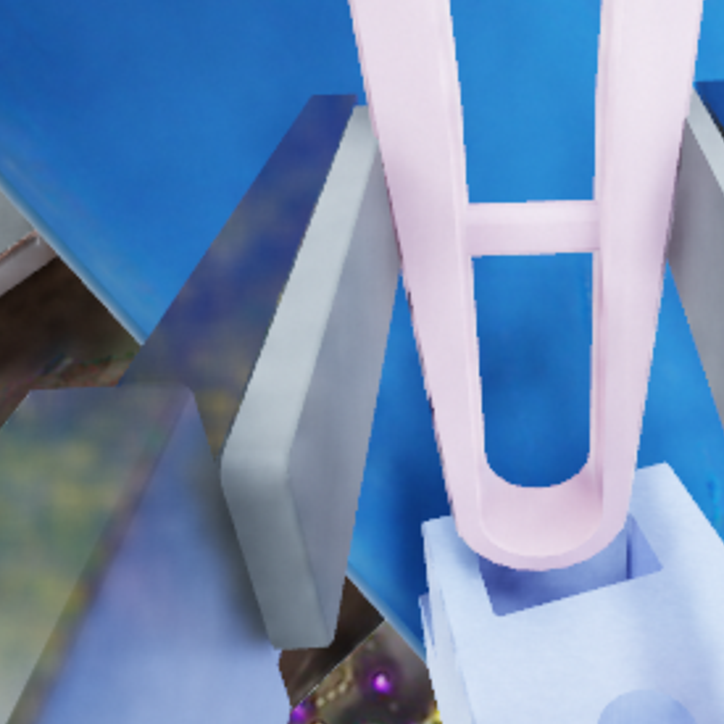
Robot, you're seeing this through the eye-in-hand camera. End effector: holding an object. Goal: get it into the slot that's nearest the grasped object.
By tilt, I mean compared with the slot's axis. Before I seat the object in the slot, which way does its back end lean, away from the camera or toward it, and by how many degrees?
Toward the camera, by 7.7 degrees.

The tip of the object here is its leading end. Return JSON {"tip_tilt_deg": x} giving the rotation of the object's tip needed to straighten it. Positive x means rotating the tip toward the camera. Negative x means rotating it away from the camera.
{"tip_tilt_deg": 7.7}

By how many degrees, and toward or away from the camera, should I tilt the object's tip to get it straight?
7.7 degrees, toward the camera.

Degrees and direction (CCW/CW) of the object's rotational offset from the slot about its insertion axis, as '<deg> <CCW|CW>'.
15.6 CW

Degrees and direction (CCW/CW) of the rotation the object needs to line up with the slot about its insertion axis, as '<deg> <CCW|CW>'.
15.6 CCW

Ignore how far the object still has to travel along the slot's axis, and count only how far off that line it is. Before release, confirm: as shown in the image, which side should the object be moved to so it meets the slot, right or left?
Right

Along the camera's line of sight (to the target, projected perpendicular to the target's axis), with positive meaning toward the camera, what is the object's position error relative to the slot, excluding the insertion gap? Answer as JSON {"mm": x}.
{"mm": 4.0}

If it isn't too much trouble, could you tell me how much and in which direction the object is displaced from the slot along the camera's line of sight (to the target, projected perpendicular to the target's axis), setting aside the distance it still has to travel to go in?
4.0 mm toward the camera

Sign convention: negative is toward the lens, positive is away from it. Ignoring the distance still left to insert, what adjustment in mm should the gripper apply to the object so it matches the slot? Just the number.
4.0
